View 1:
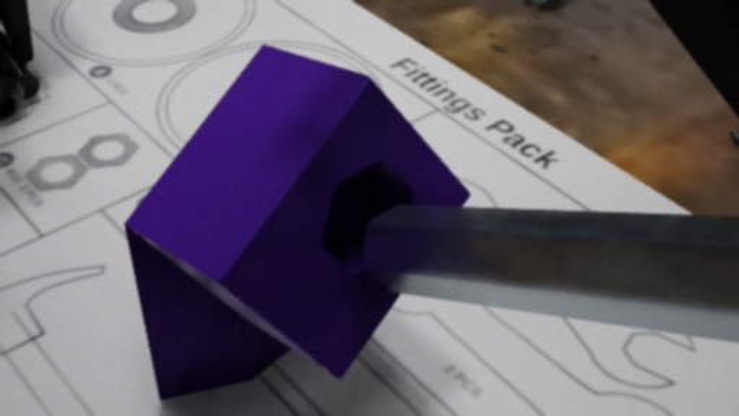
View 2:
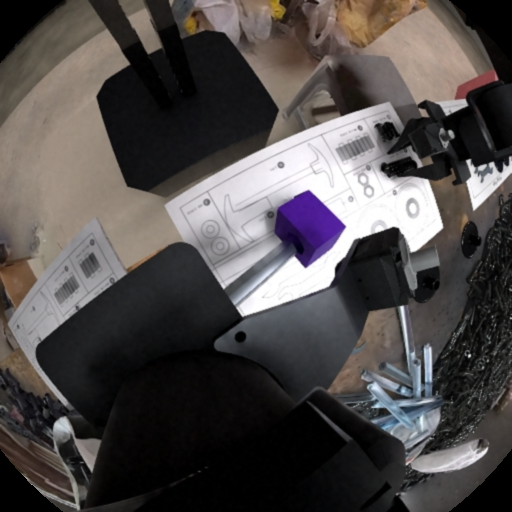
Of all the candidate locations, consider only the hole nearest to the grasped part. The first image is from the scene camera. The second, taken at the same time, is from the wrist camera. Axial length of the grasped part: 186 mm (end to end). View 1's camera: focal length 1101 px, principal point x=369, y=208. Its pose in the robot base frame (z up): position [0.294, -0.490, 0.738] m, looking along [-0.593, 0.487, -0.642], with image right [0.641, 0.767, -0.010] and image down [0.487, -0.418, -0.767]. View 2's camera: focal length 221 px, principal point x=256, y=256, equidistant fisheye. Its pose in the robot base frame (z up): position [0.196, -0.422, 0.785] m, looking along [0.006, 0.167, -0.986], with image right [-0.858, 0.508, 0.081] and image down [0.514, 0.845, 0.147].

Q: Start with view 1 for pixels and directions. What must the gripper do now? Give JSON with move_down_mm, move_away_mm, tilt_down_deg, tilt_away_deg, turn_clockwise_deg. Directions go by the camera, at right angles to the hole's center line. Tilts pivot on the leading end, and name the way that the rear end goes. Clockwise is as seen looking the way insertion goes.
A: {"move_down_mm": -3.5, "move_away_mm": -6.1, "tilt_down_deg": 12, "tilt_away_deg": 10, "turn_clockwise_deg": 0}
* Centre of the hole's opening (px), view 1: x=369, y=217
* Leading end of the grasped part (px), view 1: x=395, y=248
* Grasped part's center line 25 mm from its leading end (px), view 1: x=473, y=255
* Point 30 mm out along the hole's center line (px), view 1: x=468, y=262
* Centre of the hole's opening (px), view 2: x=295, y=243
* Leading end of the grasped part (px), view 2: x=289, y=248
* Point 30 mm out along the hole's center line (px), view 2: x=269, y=261
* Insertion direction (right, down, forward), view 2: [0.81, -0.53, 0.25]
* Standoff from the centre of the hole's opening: 4.6 mm
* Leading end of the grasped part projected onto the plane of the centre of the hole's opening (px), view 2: x=293, y=245
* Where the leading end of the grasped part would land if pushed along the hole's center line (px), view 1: x=381, y=241

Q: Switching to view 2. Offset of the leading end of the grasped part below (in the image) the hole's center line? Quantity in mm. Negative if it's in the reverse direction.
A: 0.2

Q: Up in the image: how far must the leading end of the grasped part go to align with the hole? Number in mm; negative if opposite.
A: 0.2
